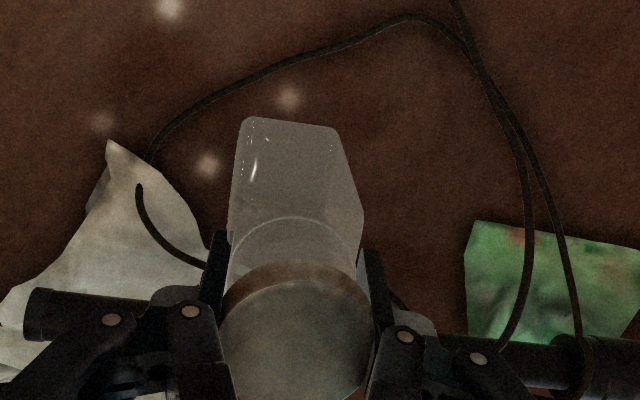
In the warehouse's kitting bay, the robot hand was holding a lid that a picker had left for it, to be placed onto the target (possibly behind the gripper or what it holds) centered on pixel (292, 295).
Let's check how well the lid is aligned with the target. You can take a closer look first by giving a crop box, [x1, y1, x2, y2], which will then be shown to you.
[180, 120, 460, 400]
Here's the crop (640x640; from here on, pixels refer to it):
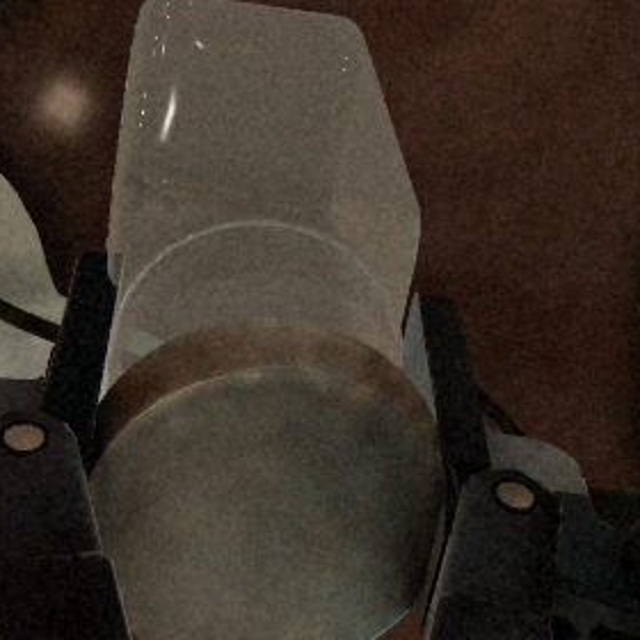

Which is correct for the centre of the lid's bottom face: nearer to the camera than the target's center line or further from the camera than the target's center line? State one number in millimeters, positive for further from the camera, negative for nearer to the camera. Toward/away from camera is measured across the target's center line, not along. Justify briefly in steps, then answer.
Leading end at [261, 476], target at [257, 401]
Gap along the axis ≈ 5.0 mm
Pushed straight on, it lands at [260, 453]
Its miss has a component of 52.3 px further from the camera
Scale that way ≈ 6.76 px/mm
Offset = 52.3 / 6.76 = 7.7 mm
So: 7.7

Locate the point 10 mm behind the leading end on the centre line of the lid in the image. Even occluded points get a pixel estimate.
[262, 527]

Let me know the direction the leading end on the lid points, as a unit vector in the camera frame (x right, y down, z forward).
[-0.06, -0.40, 0.91]

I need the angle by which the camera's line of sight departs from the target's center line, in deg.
32 deg

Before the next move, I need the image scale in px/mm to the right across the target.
8.0

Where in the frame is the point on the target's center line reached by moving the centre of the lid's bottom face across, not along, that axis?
[258, 423]
